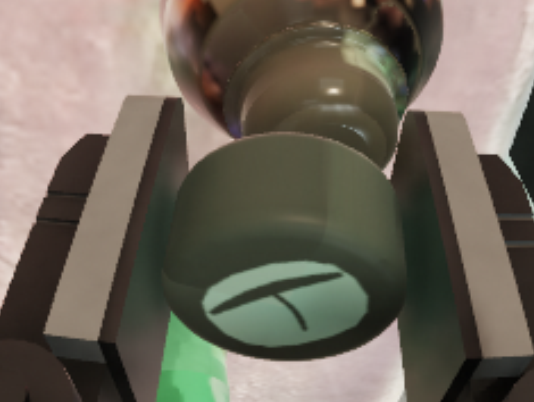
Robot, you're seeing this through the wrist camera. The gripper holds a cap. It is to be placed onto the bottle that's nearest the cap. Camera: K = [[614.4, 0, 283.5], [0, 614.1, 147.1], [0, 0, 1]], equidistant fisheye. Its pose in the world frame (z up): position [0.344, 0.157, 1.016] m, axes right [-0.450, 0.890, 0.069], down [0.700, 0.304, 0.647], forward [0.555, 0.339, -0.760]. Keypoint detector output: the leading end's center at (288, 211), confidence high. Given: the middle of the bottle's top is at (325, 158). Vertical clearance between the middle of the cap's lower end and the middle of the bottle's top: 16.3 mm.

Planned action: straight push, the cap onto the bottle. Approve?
Not yet. Swing the cap's tail end 5 deg to the right, pivoting on its leading end. Shift the cap 6.3 mm to the right and 6.4 mm away from the viewer. Then slide it straight on.

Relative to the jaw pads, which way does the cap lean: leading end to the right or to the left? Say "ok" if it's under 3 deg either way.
ok

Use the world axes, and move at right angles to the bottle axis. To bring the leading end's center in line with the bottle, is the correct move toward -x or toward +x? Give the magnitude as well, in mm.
1.7 mm +x

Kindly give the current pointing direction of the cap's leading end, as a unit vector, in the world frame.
[-0.05, 0.07, -1.00]

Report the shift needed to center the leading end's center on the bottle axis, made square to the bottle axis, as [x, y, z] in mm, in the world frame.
[1.7, 8.8, 0.0]

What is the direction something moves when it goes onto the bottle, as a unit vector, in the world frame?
[0.00, 0.00, -1.00]

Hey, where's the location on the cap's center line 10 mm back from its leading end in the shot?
(287, 271)

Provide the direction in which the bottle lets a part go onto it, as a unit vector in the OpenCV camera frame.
[-0.07, -0.65, 0.76]

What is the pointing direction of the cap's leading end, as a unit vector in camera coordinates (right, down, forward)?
[0.02, -0.66, 0.75]

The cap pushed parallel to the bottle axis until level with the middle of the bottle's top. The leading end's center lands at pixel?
(280, 133)

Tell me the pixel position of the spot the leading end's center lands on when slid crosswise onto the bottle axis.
(339, 236)

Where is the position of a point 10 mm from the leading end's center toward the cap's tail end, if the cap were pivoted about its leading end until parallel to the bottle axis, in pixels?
(294, 271)

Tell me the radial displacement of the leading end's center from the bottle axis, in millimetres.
8.9
